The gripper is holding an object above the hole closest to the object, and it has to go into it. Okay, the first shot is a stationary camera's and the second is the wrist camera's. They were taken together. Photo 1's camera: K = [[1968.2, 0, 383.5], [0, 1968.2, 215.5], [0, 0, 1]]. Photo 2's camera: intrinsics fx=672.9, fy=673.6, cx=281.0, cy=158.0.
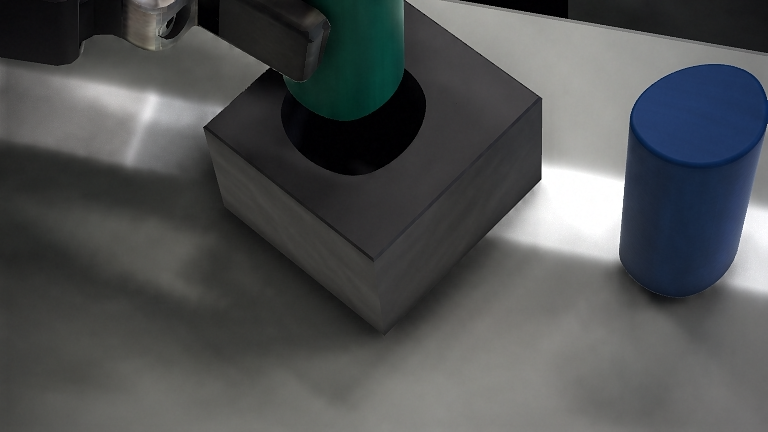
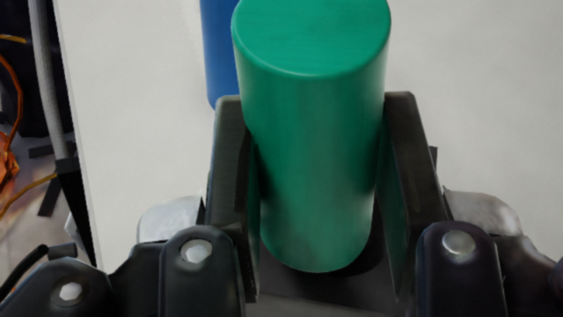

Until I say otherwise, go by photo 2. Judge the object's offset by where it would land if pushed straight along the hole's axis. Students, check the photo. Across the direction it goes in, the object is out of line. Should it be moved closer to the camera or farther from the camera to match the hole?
Farther
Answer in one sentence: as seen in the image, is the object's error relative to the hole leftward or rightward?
Its error is leftward.
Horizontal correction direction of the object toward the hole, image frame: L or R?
R
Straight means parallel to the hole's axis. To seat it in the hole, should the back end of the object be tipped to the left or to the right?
right
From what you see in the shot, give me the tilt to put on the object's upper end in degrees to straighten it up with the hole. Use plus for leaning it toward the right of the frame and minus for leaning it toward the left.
5°
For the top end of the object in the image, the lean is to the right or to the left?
left
